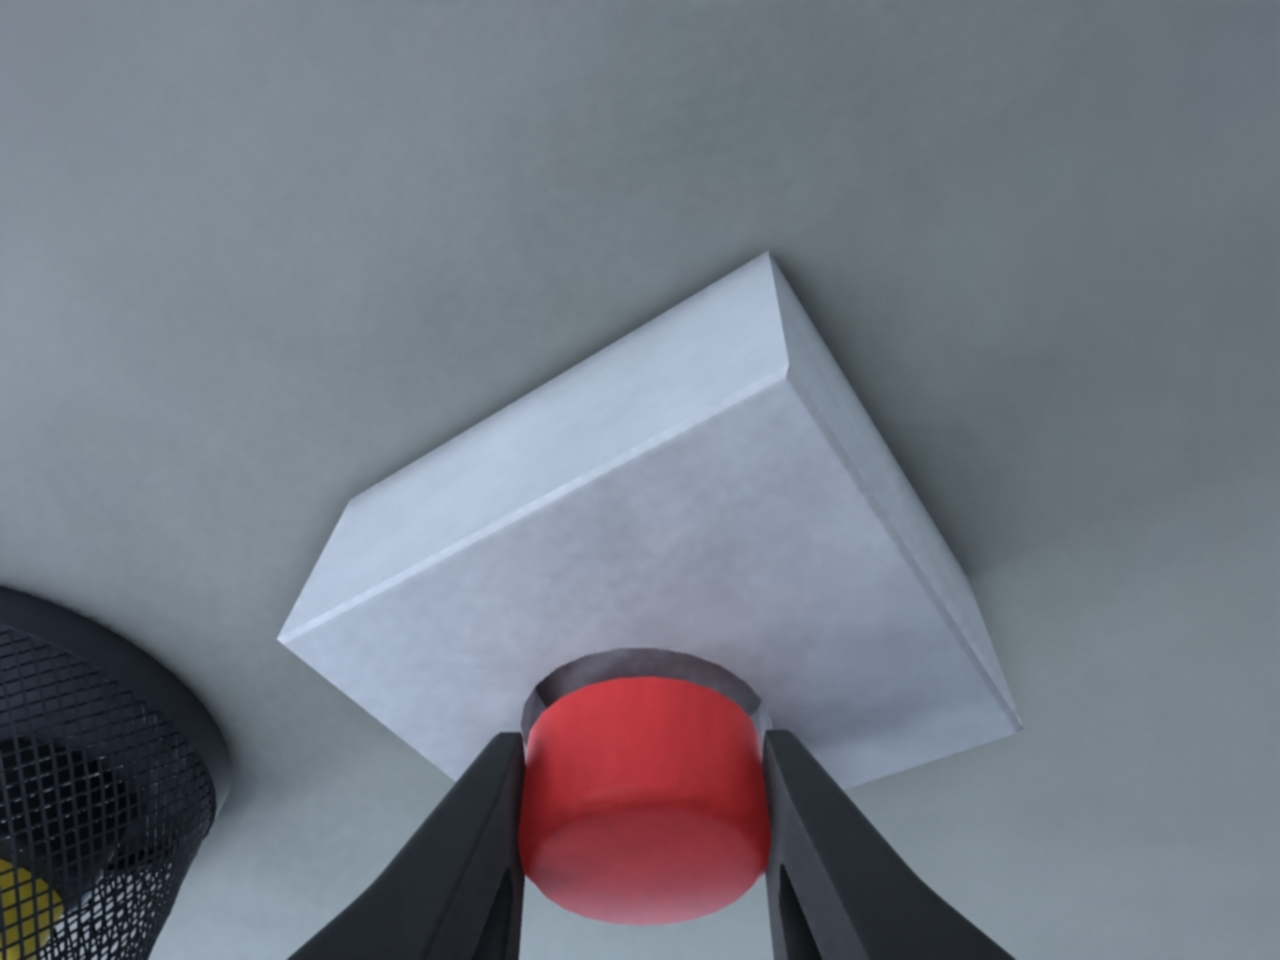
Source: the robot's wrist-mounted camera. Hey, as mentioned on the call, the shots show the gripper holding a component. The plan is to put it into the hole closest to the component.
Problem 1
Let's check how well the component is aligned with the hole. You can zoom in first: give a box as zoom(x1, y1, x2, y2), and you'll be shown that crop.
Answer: zoom(410, 490, 880, 960)
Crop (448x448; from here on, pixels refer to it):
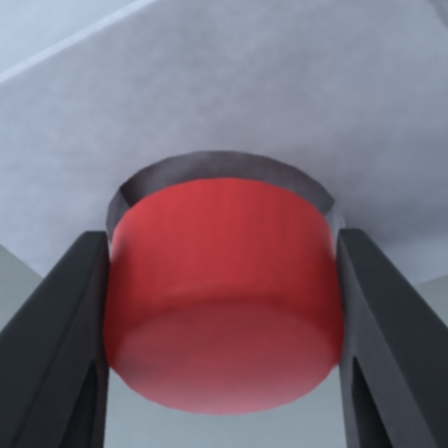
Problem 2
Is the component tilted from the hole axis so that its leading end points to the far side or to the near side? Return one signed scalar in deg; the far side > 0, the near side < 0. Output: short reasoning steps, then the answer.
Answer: If it were straight, the component would be seen about 54° from end-on
It's seen about 55° from end-on
Its rear end leans 55 - 54 = 1° to the far side, so its leading end points to the near side
Answer: -1
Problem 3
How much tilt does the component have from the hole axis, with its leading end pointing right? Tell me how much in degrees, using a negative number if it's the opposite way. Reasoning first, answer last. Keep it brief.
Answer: Leading end at (222, 250)
10 mm back along its center line: (223, 317)
If it were straight, that would be at (218, 316)
The difference has a component of 4.8 px right
At about 7.86 px/mm, that's 4.8 / 7.86 = 0.6 mm
Its rear end leans asin(0.6 / 10) = 3° that way, so its leading end points left
Answer: -3
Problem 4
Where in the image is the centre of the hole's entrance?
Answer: (224, 233)
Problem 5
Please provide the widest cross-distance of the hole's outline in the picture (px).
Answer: 240
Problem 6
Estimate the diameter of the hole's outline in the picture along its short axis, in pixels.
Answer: 153
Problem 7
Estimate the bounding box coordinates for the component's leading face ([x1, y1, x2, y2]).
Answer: [111, 177, 333, 311]
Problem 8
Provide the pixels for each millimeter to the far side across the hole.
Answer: 4.5
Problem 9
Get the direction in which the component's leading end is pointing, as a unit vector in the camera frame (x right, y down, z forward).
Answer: [-0.01, -0.61, 0.79]
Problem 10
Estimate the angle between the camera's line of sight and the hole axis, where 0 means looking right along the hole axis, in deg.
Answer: 52
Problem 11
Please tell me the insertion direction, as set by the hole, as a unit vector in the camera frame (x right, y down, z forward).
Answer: [0.05, -0.59, 0.81]
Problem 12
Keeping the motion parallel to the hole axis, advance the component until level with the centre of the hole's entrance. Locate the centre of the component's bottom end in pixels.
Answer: (223, 230)
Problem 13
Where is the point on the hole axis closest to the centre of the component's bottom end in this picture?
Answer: (223, 253)
